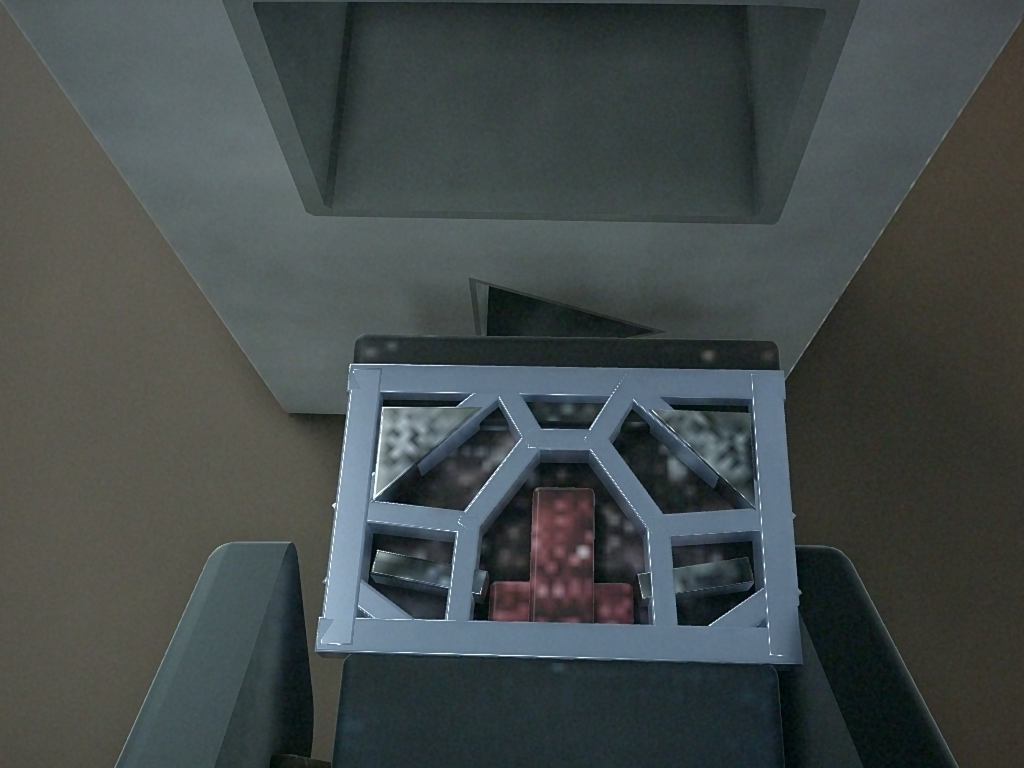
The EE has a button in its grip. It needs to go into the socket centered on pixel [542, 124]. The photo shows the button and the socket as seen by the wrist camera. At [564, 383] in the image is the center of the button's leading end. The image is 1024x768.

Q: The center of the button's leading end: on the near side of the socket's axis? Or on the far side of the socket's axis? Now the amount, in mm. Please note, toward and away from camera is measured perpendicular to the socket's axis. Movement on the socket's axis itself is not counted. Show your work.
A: Leading end at [564, 383], socket at [542, 124]
Gap along the axis ≈ 11.4 mm
Pushed straight in, it lands at [565, 271]
Its miss has a component of 144.0 px to the far side
Scale that way ≈ 6.26 px/mm
Offset = 144.0 / 6.26 = 23.0 mm
=> Far side, 23.0 mm
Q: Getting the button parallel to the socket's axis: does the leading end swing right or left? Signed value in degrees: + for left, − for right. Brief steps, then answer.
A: Leading end at [564, 383]
20 mm back along its center line: [563, 607]
If it were straight, that would be at [561, 608]
The difference has a component of 1.9 px right
At about 12.06 px/mm, that's 1.9 / 12.06 = 0.2 mm
Its tail end leans asin(0.2 / 20) = 1° that way, so its leading end points left
=> -1
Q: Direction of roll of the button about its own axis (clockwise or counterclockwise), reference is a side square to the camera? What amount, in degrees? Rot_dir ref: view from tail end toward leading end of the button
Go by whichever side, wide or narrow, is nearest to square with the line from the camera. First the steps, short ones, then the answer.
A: Across its leading end, its midline runs from [370, 379] to [759, 387]
Square to the camera, that would run from [371, 382] to [760, 384]
So it's rolled about 2° clockwise
=> Clockwise, 2°
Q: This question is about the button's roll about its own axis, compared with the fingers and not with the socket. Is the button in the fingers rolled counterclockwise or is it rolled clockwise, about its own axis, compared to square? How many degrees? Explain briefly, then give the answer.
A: Across its leading end, its midline runs from [370, 379] to [759, 387]
Square in the fingers, that would run from [370, 379] to [759, 387]
So it's rolled about 0°
=> 0°
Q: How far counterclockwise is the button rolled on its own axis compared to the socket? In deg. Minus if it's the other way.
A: 0
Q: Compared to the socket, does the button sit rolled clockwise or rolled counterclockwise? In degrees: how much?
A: 0°
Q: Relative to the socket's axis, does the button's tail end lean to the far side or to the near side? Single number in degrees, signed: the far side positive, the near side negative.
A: -1
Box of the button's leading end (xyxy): [351, 328, 789, 427]
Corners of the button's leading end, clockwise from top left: [351, 328], [789, 336], [734, 427], [386, 420]
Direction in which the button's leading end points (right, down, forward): [0.02, -0.93, 0.37]
